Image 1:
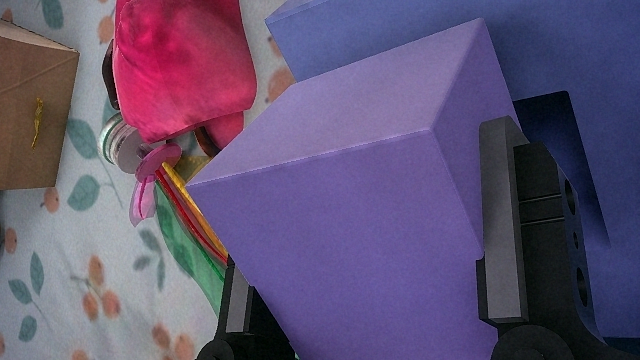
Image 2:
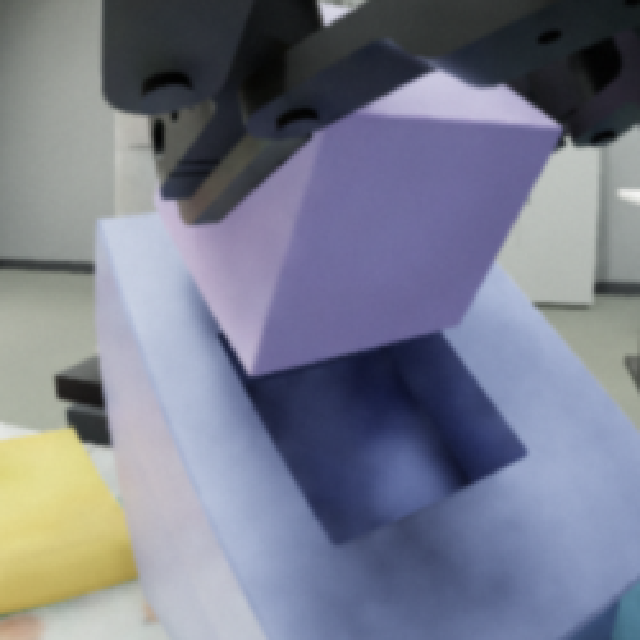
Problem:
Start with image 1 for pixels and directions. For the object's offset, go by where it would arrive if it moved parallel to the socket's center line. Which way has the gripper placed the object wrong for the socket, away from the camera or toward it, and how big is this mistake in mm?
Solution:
Toward the camera, 17 mm.

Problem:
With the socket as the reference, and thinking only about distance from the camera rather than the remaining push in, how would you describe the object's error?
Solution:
Closer to the camera than the target

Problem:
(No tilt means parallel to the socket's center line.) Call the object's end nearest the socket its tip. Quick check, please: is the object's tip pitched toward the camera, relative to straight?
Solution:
No

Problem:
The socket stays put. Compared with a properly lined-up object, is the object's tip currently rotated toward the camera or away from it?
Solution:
The tip is rotated 5° away from the camera.

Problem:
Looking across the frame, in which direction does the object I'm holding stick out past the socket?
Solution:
To the left.
